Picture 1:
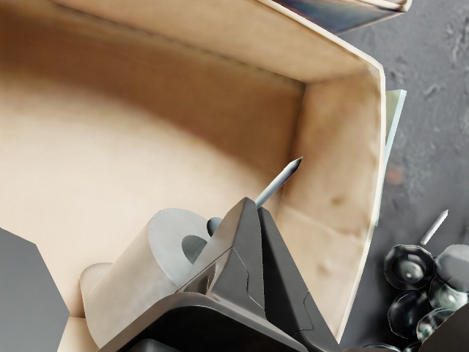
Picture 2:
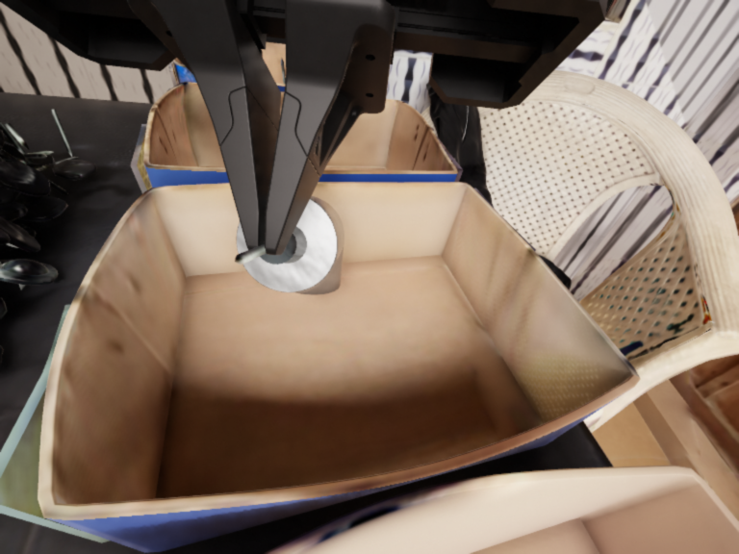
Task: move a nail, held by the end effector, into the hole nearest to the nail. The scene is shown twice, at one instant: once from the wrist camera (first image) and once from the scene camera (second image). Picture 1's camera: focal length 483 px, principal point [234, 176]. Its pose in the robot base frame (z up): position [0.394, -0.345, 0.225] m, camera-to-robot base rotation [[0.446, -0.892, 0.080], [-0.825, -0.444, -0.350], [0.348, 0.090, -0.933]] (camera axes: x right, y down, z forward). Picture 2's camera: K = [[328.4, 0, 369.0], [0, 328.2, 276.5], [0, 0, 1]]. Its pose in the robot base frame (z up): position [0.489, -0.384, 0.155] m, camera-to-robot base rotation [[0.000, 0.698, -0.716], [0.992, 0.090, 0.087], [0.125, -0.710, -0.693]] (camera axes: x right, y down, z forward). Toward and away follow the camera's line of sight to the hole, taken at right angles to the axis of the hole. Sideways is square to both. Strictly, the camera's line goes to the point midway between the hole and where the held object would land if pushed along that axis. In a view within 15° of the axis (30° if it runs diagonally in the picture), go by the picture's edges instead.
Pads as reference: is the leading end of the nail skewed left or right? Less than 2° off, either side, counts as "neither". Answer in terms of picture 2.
neither

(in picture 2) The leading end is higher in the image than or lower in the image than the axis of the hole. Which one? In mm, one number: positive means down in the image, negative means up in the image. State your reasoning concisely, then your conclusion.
Leading end at [276, 243], hole at [286, 243]
Gap along the axis ≈ 11.1 mm
Pushed straight in, it lands at [283, 241]
Its miss has a component of 2.7 px up in the image
Scale that way ≈ 2.32 px/mm
Offset = 2.7 / 2.32 = 1.2 mm
Answer: -1.2
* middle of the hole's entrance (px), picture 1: [201, 253]
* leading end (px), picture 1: [223, 237]
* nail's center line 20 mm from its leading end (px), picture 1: [260, 199]
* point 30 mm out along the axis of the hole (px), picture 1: [254, 198]
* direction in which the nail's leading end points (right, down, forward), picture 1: [-0.61, 0.68, 0.40]
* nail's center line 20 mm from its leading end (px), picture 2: [260, 250]
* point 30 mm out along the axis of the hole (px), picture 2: [265, 253]
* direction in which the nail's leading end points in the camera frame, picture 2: [-0.01, -0.22, 0.98]
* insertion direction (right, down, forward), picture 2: [-0.01, -0.21, 0.98]
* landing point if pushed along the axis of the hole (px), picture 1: [204, 257]
